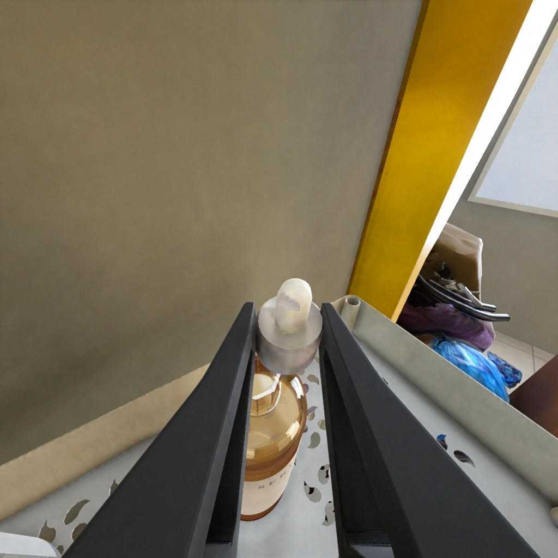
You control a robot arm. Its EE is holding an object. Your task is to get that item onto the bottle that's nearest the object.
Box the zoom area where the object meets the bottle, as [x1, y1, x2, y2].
[170, 230, 390, 450]
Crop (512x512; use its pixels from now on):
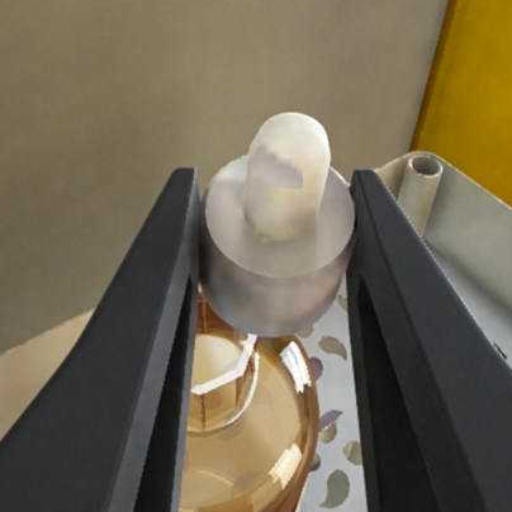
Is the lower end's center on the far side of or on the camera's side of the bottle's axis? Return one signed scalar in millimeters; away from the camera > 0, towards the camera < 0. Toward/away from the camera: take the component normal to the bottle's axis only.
4
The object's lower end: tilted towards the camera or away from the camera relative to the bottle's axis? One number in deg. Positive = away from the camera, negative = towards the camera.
11.9
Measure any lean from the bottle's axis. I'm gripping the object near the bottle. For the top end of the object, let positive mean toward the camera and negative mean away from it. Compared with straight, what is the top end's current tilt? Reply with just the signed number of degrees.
11.9
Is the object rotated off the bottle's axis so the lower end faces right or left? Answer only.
right
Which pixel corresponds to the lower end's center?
(269, 263)
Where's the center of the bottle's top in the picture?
(201, 337)
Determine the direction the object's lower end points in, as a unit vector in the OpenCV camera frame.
[0.00, 0.67, 0.74]
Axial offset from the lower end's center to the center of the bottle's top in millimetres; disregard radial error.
15 mm
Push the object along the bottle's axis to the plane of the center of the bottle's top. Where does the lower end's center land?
(266, 316)
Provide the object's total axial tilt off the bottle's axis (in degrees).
12.1
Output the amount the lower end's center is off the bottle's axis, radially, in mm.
12
